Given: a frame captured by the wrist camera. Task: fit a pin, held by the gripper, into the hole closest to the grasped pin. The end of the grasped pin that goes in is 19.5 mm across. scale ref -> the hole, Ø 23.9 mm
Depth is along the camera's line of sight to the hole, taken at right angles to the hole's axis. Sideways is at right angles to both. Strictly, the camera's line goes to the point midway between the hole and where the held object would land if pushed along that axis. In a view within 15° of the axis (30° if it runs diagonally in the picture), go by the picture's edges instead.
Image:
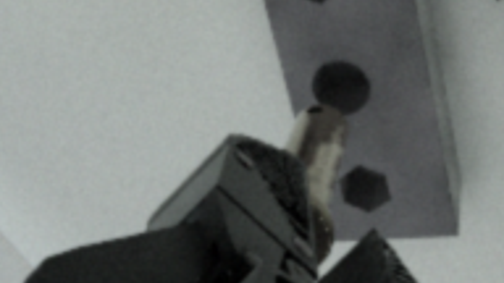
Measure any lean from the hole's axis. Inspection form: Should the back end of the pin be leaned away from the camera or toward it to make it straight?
The back end should be leaned 4° away from the camera.
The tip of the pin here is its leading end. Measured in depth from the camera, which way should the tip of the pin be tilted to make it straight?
Toward the camera
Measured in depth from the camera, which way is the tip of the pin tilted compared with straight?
Away from the camera
